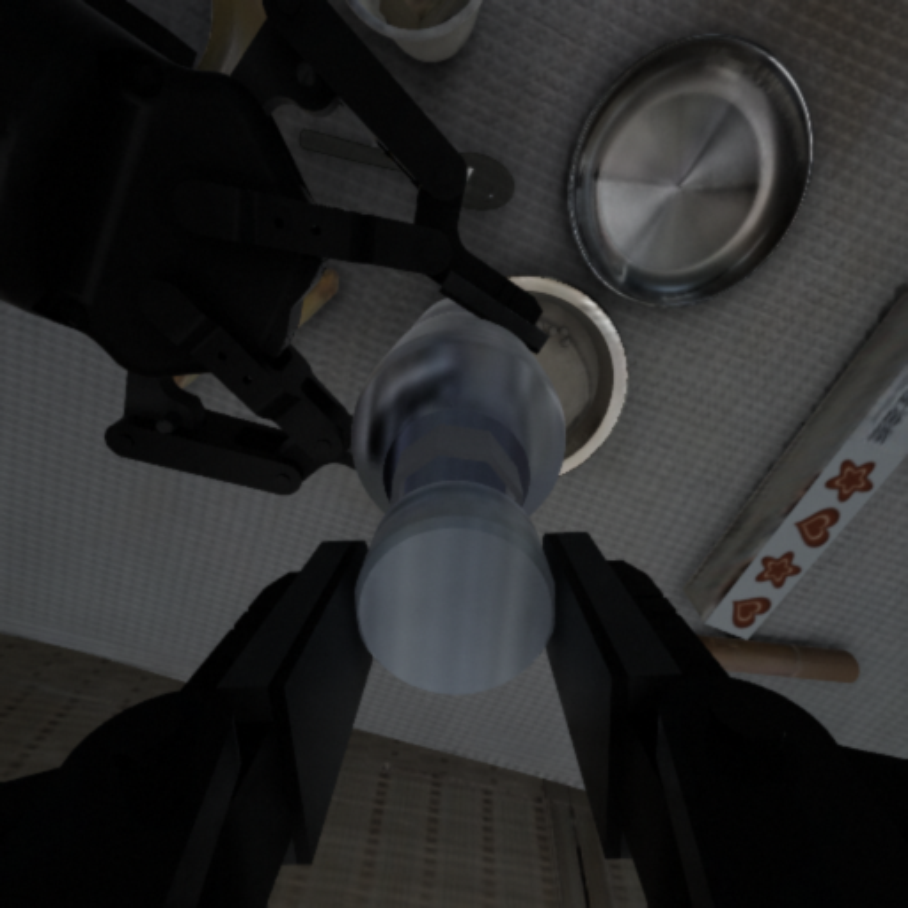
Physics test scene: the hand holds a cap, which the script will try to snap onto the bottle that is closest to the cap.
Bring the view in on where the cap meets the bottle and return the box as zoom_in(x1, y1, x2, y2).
zoom_in(380, 420, 660, 700)
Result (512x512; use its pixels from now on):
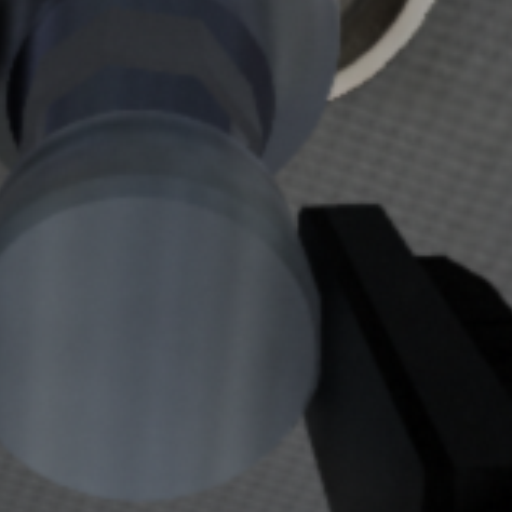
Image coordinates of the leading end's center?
[139, 256]
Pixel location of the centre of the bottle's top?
[136, 165]
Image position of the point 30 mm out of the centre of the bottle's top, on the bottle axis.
[123, 375]
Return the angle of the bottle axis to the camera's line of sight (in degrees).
29
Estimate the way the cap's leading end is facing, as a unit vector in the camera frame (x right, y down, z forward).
[0.01, -0.29, 0.96]
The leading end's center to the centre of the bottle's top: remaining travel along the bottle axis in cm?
0.48 cm
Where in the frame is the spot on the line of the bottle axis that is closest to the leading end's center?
[135, 189]
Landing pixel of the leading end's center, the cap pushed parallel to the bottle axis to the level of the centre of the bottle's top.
[140, 229]
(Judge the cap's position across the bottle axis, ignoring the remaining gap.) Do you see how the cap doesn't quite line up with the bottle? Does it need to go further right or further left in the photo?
It needs to go further left.
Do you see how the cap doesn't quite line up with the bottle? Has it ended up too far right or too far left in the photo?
It's ended up too far right.
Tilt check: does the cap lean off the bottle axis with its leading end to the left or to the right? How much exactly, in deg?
1 degree left
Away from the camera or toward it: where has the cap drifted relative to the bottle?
Away from it
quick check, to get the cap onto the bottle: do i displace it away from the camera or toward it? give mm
toward the camera, 7.7 mm
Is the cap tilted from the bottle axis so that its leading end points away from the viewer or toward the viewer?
away
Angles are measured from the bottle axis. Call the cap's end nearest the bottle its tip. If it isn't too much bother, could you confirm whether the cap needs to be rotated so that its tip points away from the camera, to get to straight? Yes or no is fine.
No
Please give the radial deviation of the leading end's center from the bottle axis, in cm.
0.77
